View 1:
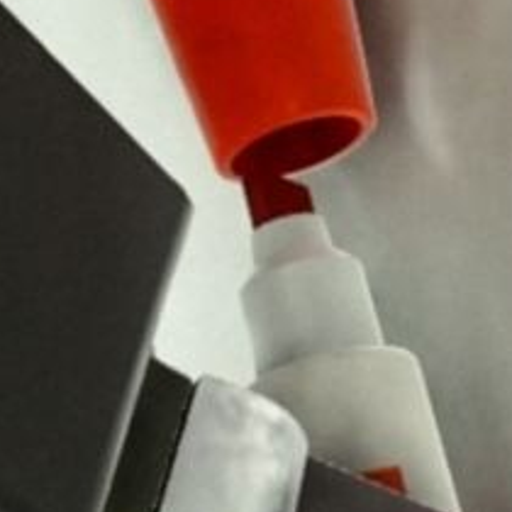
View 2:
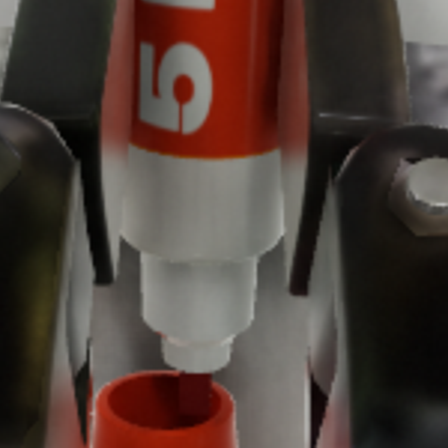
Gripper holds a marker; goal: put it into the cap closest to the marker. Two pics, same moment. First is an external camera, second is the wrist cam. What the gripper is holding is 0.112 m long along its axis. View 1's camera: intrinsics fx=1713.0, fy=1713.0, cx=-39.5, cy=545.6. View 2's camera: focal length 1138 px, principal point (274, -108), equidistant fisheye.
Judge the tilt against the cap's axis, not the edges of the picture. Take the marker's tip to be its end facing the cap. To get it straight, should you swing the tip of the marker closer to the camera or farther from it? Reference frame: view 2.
closer
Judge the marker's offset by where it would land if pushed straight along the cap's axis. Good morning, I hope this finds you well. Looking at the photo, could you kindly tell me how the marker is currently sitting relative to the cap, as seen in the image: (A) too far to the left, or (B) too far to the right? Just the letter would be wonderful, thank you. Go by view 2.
B
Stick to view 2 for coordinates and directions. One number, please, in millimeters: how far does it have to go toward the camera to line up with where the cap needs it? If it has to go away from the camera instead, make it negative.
-2 mm
